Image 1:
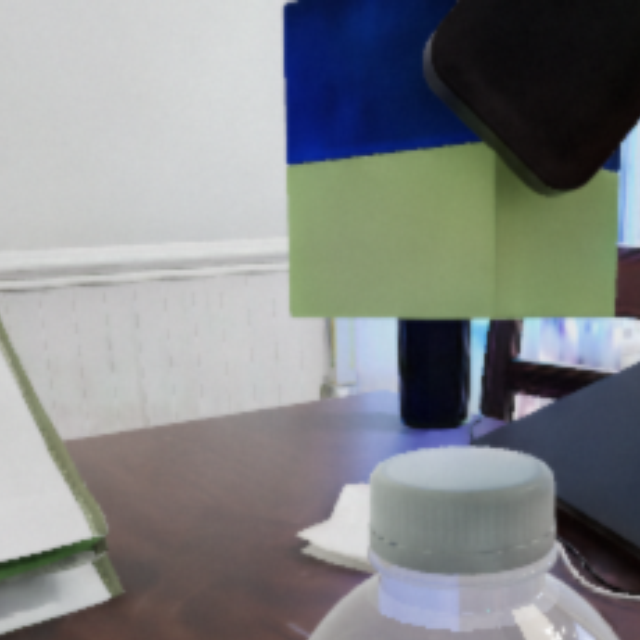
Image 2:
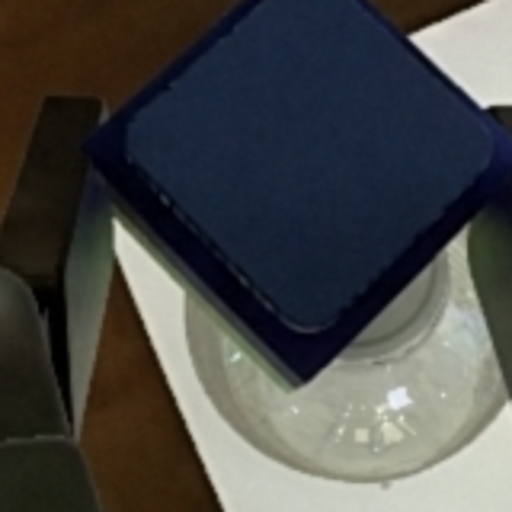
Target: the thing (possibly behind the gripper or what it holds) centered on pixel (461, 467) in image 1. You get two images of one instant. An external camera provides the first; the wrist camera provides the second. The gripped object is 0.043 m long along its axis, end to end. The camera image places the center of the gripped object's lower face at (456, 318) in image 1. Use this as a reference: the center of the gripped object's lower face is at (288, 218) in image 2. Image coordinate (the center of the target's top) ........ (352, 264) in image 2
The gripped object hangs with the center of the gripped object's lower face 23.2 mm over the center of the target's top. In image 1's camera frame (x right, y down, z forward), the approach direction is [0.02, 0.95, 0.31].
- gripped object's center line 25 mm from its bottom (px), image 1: (457, 122)
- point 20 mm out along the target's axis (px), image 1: (460, 333)
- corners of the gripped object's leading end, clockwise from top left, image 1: (288, 318), (429, 317), (615, 318), (494, 319)
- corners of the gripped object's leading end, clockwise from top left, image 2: (109, 213), (289, 50), (464, 219), (288, 395)
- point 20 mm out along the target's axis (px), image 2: (348, 238)
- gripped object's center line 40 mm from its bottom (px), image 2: (307, 150)
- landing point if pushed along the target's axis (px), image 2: (299, 251)
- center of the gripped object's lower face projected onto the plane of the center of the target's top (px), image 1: (457, 482)
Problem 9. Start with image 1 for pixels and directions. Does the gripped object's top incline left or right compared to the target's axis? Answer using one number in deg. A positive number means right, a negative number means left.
0.9
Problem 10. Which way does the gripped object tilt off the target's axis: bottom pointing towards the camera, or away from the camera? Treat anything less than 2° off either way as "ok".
towards
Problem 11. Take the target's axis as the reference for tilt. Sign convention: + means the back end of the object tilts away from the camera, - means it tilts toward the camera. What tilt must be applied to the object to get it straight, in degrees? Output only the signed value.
-7.1
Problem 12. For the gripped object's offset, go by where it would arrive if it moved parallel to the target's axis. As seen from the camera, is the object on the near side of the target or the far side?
near
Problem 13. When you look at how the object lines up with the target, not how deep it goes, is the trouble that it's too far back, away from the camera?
No
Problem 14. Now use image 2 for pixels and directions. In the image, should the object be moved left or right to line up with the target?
Right
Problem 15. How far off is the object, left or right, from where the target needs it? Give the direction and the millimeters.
7.5 mm left
